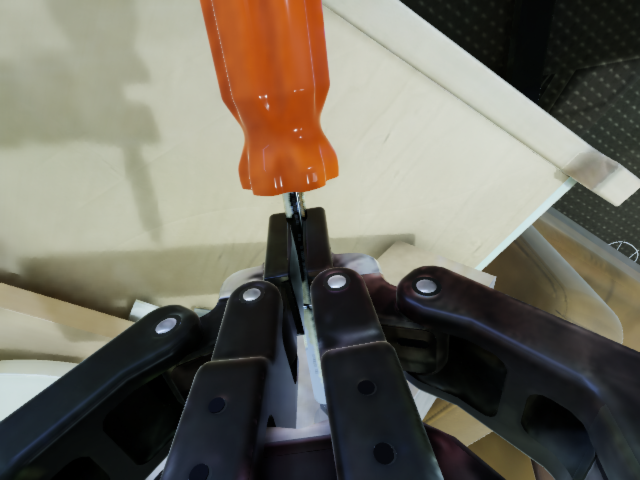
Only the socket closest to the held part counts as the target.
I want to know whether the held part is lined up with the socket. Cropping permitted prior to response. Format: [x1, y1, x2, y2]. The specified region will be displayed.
[280, 370, 380, 470]
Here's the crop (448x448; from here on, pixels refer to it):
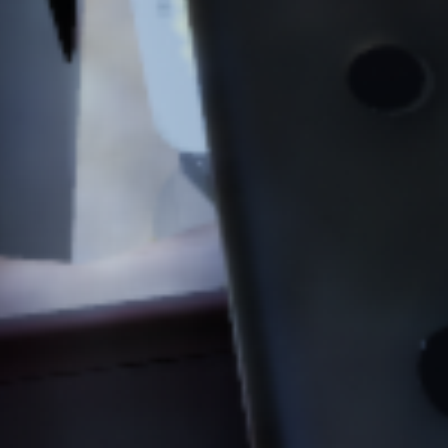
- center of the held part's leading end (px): [219, 204]
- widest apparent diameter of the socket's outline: 143 px
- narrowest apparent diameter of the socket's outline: 137 px
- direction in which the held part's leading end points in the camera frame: [0.12, 0.89, 0.43]
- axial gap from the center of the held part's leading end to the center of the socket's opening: 4 mm

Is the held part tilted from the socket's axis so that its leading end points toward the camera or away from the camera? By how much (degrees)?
toward, 10°
